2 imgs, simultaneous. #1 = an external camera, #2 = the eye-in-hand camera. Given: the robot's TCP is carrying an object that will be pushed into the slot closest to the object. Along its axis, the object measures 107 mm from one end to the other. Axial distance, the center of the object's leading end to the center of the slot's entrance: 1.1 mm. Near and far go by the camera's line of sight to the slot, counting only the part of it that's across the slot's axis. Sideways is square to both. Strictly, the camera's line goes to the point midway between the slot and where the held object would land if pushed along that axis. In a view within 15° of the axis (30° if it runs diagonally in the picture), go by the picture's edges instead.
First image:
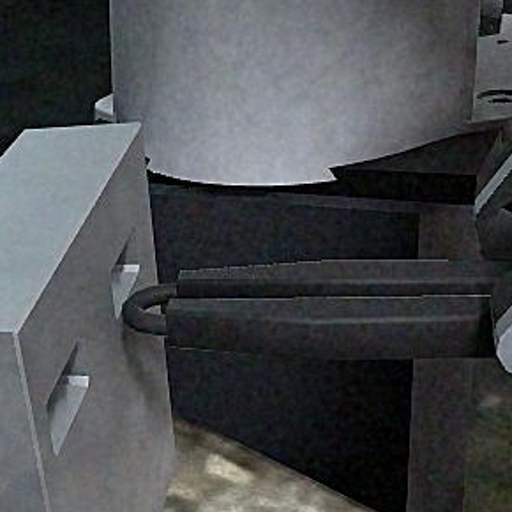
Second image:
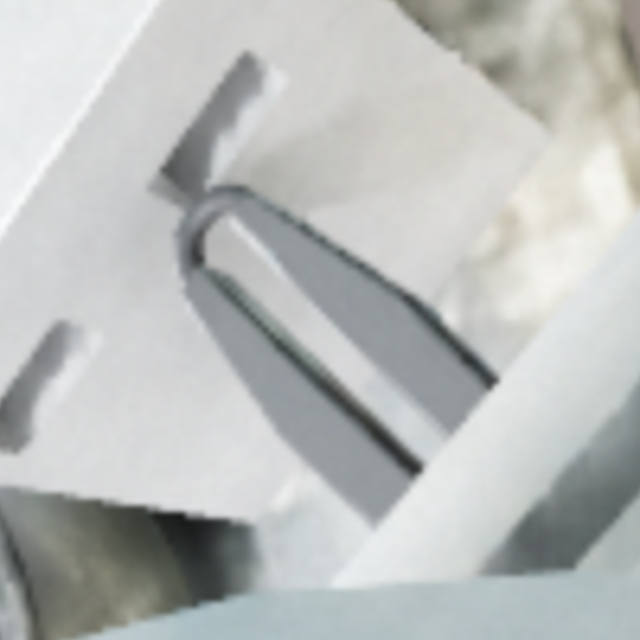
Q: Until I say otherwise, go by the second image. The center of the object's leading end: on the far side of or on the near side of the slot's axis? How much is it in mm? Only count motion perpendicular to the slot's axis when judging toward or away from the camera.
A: 4 mm to the far side
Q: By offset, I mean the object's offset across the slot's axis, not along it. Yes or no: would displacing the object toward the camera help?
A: Yes
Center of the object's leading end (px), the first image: (121, 308)
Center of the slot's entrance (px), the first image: (125, 271)
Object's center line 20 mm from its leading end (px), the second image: (280, 298)
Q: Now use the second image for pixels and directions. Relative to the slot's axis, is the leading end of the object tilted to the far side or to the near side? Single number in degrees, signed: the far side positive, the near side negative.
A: +1.3
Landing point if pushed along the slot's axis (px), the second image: (184, 203)
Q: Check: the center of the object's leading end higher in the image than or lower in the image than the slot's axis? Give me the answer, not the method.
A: Lower
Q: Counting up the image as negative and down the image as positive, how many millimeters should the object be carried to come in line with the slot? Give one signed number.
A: -9 mm
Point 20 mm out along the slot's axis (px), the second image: (314, 221)
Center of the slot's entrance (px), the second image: (217, 134)
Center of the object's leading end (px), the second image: (189, 208)
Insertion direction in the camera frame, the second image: [-0.58, -0.61, 0.54]
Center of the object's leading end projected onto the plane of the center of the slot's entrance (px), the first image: (115, 308)
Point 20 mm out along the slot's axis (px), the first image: (232, 272)
